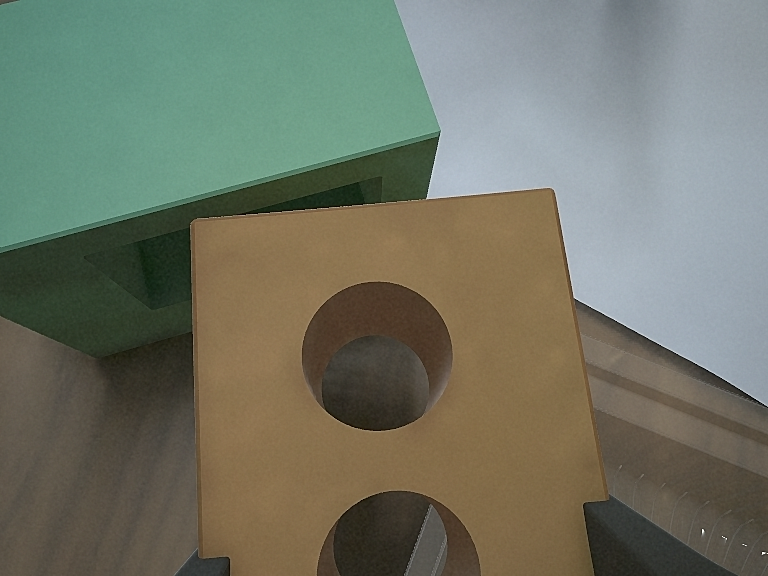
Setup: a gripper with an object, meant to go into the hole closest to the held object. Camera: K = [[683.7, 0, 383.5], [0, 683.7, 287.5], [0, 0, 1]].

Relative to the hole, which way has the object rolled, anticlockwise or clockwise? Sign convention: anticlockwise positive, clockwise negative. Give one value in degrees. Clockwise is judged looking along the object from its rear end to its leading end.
0

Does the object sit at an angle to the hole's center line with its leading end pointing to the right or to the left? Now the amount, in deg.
Right, 11 degrees

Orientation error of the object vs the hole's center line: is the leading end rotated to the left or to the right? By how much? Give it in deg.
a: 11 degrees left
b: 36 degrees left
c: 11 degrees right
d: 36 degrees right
c

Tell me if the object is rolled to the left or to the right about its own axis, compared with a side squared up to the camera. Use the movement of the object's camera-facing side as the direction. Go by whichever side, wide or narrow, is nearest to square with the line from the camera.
Right

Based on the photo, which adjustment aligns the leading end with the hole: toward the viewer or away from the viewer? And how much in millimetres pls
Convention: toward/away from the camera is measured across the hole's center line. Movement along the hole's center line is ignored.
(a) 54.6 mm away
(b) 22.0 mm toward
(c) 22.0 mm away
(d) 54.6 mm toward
c

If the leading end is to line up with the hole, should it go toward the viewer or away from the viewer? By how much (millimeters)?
Away, 22.0 mm

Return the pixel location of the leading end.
[373, 244]

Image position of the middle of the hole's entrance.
[253, 251]

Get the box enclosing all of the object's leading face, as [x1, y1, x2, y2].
[188, 184, 555, 288]

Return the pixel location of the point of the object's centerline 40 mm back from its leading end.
[398, 486]

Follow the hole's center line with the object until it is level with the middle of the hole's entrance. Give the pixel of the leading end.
[352, 177]
